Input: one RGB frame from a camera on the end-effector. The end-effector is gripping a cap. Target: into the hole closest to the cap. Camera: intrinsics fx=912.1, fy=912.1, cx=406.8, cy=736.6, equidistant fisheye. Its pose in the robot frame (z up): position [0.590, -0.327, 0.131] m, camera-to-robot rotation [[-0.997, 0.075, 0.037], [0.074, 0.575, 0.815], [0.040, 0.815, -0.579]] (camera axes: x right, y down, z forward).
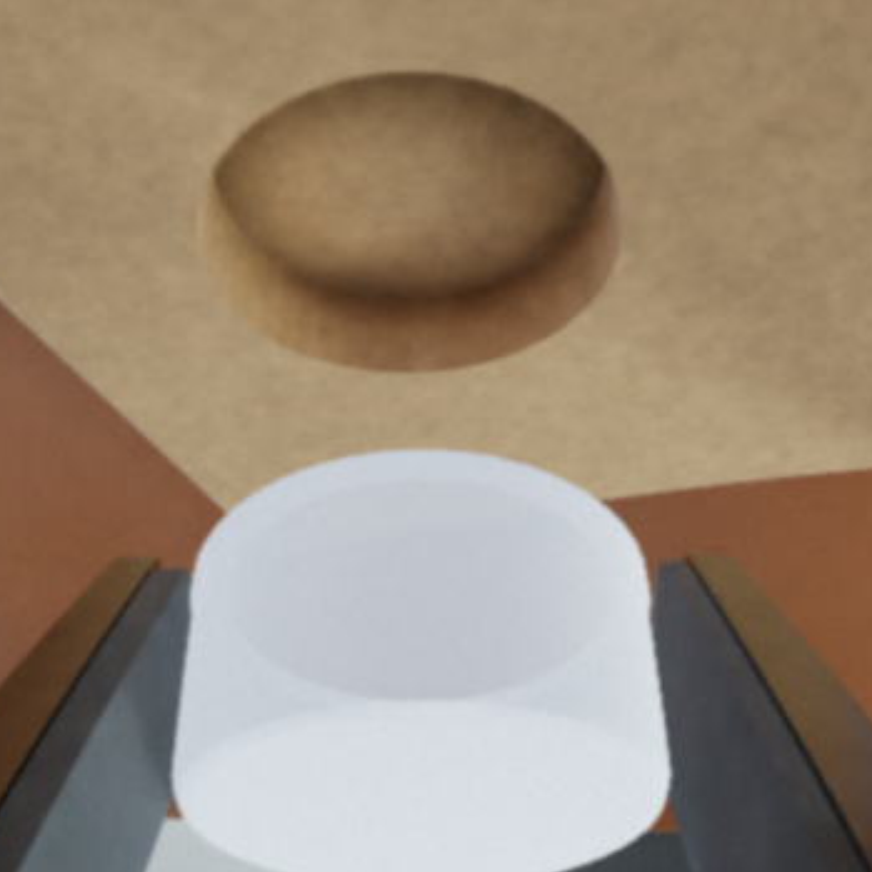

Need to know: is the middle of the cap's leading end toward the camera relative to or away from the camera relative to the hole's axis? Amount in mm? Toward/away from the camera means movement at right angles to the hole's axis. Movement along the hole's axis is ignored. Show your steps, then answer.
Leading end at (420, 609), hole at (410, 244)
Gap along the axis ≈ 34.1 mm
Pushed straight in, it lands at (414, 320)
Its miss has a component of 76.3 px away from the camera
Scale that way ≈ 6.66 px/mm
Offset = 76.3 / 6.66 = 11.5 mm
Answer: Away, 11.5 mm
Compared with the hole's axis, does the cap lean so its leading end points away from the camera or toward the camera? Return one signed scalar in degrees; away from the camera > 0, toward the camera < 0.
11
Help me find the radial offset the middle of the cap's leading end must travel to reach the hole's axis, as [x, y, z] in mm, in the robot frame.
[-0.2, -10.8, 3.8]
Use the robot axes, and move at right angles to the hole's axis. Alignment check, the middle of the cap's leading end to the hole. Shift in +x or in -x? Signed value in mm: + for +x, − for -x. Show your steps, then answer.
Move right ≈ -0.3 mm, along [-1.00, 0.05, 0.04]
Move away from the camera ≈ -11.5 mm, along [0.04, 0.94, -0.33]
x: -0.3 × -1.0 + -11.5 × 0.04 = -0.2 mm
Answer: -0.2
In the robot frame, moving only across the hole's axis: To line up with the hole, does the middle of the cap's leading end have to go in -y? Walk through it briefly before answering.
Move right ≈ -0.3 mm, along [-1.00, 0.05, 0.04]
Move away from the camera ≈ -11.5 mm, along [0.04, 0.94, -0.33]
y: -0.3 × 0.05 + -11.5 × 0.94 = -10.8 mm
Answer: Yes
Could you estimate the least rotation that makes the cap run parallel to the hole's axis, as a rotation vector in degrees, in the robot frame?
[-11, 0, 1]
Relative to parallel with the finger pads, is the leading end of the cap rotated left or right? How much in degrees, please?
Left, 1°
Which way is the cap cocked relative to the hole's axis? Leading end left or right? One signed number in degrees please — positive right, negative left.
0
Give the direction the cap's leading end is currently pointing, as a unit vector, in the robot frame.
[-0.05, -0.15, -0.99]
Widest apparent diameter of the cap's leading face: 454 px
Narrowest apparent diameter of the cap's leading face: 265 px
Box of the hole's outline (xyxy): [196, 73, 622, 372]
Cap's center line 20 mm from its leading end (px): (421, 820)
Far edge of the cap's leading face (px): (421, 715)
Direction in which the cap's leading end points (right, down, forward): [0.00, -0.89, 0.45]
